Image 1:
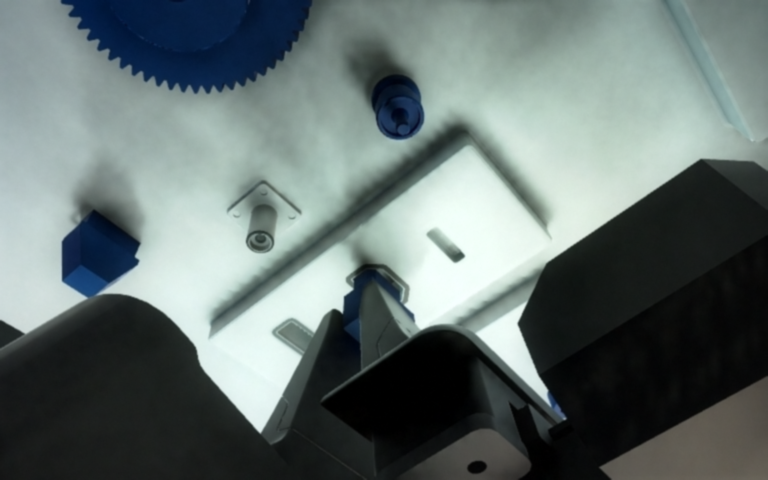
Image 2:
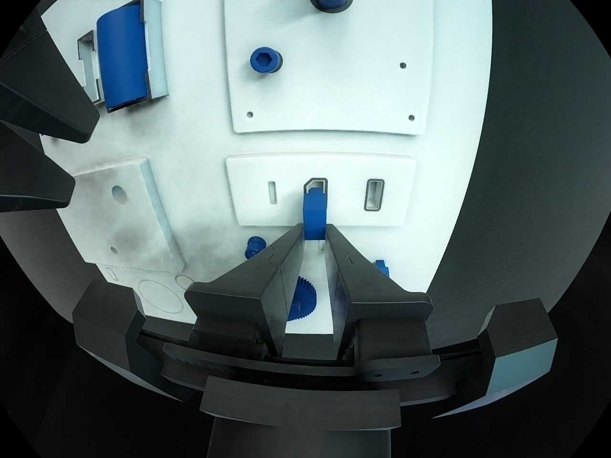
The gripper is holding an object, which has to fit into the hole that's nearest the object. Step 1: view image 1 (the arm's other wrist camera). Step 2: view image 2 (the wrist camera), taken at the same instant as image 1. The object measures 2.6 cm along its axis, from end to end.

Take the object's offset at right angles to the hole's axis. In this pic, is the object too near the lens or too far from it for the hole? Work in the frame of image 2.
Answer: Too far

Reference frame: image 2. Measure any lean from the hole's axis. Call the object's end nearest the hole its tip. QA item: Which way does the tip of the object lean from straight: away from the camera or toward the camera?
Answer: The tip leans 4° toward the camera.

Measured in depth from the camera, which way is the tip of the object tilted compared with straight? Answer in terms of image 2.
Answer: Toward the camera

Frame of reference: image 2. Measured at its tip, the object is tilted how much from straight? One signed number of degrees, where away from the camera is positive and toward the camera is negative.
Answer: -4°
